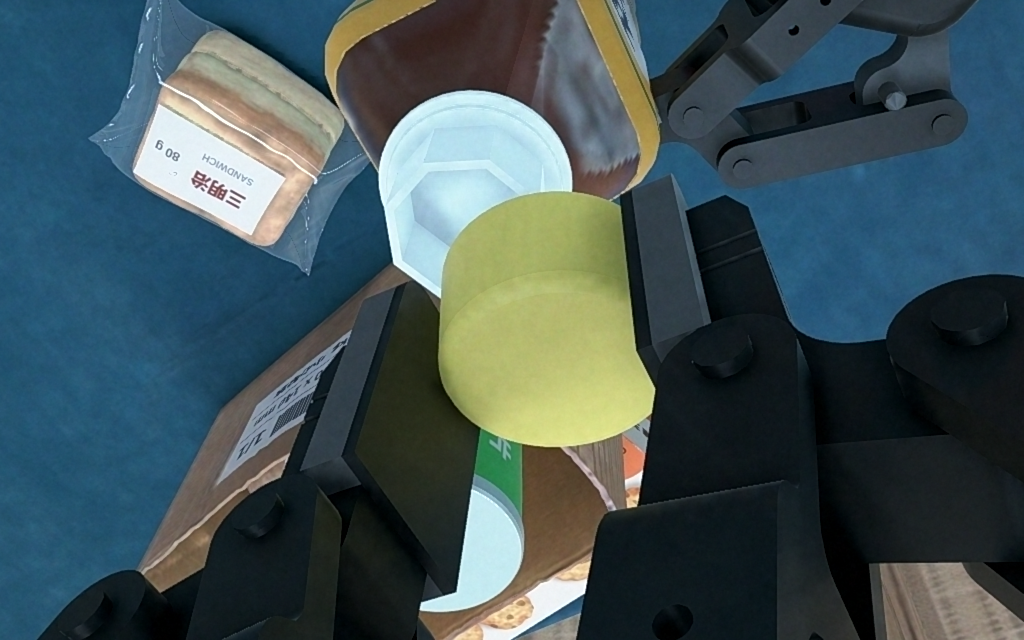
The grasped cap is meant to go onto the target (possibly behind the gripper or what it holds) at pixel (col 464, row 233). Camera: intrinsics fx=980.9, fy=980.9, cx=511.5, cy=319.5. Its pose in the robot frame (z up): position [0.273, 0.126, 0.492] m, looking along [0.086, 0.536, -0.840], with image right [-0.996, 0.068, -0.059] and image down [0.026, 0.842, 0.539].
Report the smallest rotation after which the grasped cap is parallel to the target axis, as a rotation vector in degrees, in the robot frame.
[10, 3, 0]

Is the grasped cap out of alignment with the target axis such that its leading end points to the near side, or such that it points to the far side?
near side

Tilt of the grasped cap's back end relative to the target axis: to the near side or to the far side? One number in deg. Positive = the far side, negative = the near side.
9.3

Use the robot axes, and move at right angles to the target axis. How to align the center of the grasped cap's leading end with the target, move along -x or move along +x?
+x

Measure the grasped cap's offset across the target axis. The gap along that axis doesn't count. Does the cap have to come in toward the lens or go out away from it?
out

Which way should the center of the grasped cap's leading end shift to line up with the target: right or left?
left

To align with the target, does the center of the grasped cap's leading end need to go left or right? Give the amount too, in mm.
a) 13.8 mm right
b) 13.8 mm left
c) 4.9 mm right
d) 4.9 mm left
b

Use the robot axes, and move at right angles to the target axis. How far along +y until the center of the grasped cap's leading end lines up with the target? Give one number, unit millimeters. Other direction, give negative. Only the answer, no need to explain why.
0.8

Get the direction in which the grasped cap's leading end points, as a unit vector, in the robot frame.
[0.05, -0.17, -0.98]

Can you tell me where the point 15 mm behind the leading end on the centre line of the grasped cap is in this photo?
[558, 359]

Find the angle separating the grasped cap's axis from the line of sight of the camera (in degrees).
40.4 deg

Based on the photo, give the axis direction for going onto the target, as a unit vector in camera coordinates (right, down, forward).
[0.06, -0.54, 0.84]

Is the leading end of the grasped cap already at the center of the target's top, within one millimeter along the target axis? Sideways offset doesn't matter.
no

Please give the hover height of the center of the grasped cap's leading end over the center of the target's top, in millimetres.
17.3 mm

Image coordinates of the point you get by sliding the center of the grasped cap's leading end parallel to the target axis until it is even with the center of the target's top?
[556, 225]
